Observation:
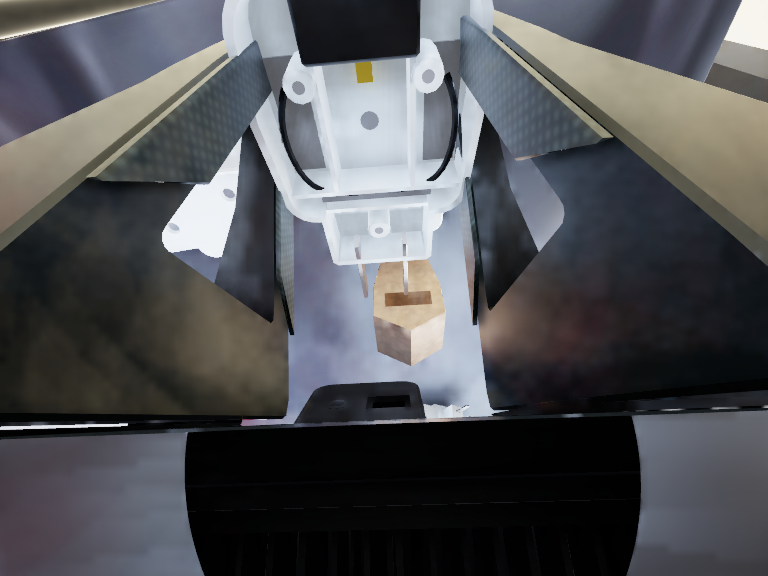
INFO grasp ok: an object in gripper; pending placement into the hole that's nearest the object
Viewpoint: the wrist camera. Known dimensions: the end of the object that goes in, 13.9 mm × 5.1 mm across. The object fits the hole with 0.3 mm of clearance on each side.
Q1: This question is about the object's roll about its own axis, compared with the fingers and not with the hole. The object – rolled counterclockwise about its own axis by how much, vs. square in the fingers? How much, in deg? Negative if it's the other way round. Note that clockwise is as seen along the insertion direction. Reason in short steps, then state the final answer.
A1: Across its leading end, its midline runs from (364, 292) to (407, 289)
Square in the fingers, that would run from (364, 291) to (407, 289)
So it's rolled about 1° counterclockwise
Answer: 1
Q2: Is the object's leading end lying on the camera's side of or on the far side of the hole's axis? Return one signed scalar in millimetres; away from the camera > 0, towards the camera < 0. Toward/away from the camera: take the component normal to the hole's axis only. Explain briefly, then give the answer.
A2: Leading end at (385, 290), hole at (407, 298)
Gap along the axis ≈ 1.0 mm
Pushed straight in, it lands at (386, 292)
Its miss has a component of 7.0 px away from the camera
Scale that way ≈ 2.31 px/mm
Offset = 7.0 / 2.31 = 3.0 mm
Answer: 3.0
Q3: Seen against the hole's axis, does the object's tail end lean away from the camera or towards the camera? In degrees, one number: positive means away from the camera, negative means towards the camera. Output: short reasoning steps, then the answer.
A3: If it were straight, the object would be seen about 44° from end-on
It's seen about 38° from end-on
Its tail end leans 44 - 38 = 6° towards the camera, so its leading end points away from the camera
Answer: -6
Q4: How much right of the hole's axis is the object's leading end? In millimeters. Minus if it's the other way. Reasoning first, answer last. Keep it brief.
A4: Leading end at (385, 290), hole at (407, 298)
Gap along the axis ≈ 1.0 mm
Pushed straight in, it lands at (386, 292)
Its miss has a component of 21.4 px left
Scale that way ≈ 3.17 px/mm
Offset = 21.4 / 3.17 = 6.8 mm
Answer: -6.8
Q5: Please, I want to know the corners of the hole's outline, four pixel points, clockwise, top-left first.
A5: (384, 293), (430, 290), (432, 304), (384, 306)
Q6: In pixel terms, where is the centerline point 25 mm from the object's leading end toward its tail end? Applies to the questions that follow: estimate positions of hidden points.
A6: (379, 231)
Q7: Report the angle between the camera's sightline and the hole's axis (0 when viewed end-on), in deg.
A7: 43
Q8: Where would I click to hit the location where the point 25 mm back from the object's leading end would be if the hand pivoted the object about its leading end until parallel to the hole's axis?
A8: (380, 224)
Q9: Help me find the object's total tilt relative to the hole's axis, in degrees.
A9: 7
